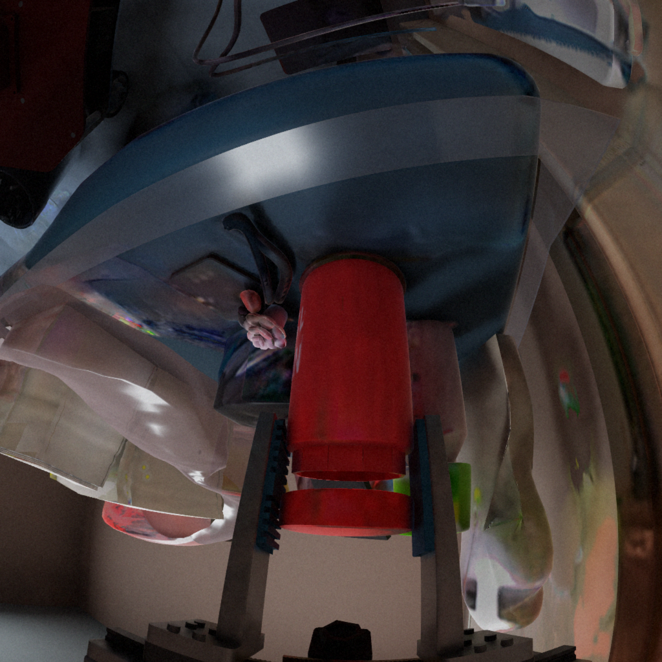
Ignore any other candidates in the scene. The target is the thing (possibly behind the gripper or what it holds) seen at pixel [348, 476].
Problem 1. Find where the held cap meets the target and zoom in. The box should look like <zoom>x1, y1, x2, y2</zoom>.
<zoom>240, 420, 470, 650</zoom>
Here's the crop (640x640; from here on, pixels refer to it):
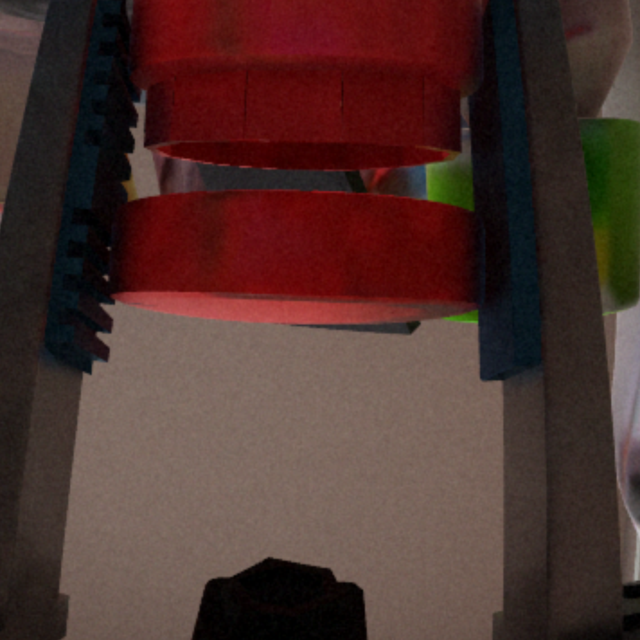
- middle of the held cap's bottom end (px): (298, 224)
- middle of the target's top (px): (303, 157)
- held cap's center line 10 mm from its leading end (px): (295, 298)
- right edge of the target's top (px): (459, 157)
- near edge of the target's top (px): (304, 140)
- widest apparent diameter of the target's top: 314 px
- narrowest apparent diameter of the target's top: 30 px
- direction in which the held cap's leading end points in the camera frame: [0.05, -0.77, 0.64]
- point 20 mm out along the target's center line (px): (297, 306)
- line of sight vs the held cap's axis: 80°
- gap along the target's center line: 9 mm
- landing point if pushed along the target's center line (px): (301, 157)
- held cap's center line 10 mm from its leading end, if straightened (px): (295, 299)

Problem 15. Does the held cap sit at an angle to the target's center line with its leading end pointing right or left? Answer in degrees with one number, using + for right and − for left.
0

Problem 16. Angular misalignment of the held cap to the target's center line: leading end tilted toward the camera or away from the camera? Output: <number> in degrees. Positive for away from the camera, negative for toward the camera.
+9

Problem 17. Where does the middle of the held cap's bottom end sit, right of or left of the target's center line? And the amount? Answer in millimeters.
0 mm

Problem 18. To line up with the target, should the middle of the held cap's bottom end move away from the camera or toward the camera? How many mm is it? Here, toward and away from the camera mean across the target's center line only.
Hard to tell from this view: somewhere between 2 mm toward and 9 mm away. I'd look again from closer, or from another side.
